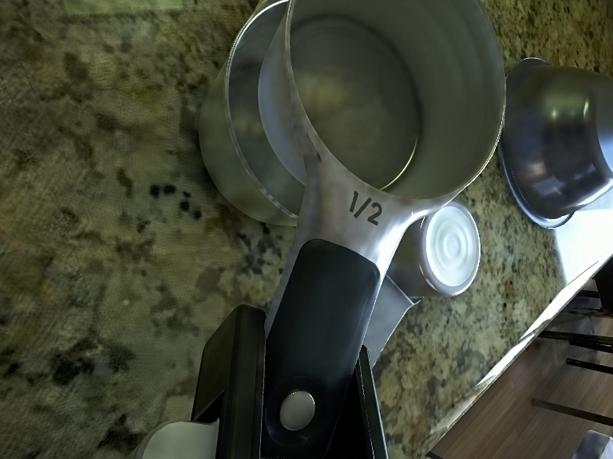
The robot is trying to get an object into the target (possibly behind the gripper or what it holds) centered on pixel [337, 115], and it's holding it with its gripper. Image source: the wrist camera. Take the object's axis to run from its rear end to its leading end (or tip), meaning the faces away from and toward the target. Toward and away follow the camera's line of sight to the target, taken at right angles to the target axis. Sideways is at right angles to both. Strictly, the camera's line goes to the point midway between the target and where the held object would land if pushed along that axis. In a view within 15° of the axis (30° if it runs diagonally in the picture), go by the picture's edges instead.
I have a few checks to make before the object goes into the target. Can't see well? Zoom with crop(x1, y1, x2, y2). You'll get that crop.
crop(200, 0, 580, 380)
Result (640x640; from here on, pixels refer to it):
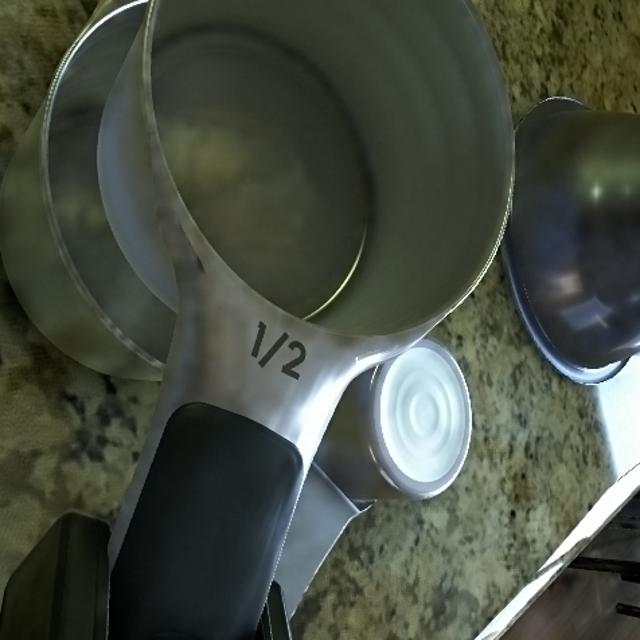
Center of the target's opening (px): (230, 193)
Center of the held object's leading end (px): (246, 184)
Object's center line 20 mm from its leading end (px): (302, 149)
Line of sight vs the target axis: 41.2 deg
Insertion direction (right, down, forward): [-0.53, 0.05, 0.85]
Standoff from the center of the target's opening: 7.3 mm
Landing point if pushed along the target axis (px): (225, 195)

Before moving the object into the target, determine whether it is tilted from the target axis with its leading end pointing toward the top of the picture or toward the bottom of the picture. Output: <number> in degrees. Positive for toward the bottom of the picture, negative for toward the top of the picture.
3.5

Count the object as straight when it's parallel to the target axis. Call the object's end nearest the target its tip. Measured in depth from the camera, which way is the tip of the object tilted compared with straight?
Away from the camera

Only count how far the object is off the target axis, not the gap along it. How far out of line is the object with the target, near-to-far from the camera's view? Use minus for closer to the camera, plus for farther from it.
-1.4 mm
